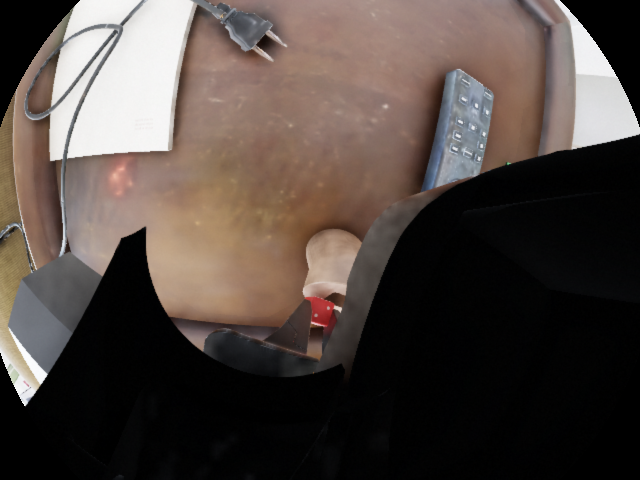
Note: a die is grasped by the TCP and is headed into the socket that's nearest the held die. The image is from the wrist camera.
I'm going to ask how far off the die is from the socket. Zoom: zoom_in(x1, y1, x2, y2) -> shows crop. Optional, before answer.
zoom_in(260, 220, 390, 350)
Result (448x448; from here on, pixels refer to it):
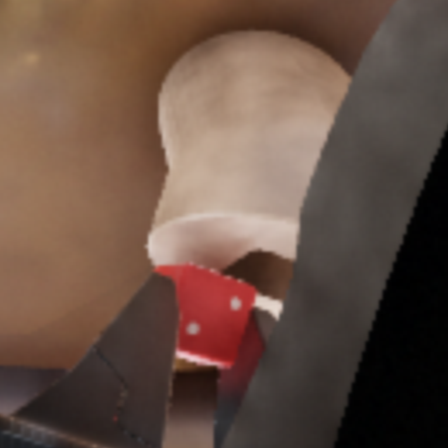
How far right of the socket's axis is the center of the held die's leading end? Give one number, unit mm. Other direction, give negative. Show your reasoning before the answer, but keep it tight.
Leading end at [206, 274], socket at [284, 281]
Gap along the axis ≈ 1.7 mm
Pushed straight in, it lands at [208, 265]
Its miss has a component of 77.0 px left
Scale that way ≈ 6.0 px/mm
Offset = 77.0 / 6.0 = 12.8 mm
Answer: -12.8
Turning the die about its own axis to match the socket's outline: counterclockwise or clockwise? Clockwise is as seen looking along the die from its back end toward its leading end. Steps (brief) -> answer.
Across its leading end, its midline runs from [170, 261] to [241, 287]
Matched to the socket, that would run from [167, 261] to [244, 287]
So it's rolled about 10° clockwise
Answer: counterclockwise
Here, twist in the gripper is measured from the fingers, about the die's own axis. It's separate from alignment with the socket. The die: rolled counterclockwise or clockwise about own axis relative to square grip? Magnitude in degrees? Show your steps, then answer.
Across its leading end, its midline runs from [170, 261] to [241, 287]
Square in the fingers, that would run from [167, 261] to [244, 287]
So it's rolled about 11° clockwise
Answer: clockwise, 11°
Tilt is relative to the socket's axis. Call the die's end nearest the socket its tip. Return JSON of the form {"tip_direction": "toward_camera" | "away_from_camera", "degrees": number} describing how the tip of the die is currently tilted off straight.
{"tip_direction": "toward_camera", "degrees": 11}
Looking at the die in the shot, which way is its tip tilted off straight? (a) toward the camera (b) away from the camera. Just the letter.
a
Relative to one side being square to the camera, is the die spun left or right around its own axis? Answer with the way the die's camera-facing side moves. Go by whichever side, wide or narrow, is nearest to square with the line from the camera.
right
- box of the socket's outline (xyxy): [211, 246, 362, 311]
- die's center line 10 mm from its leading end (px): [189, 331]
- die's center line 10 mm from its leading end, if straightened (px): [192, 330]
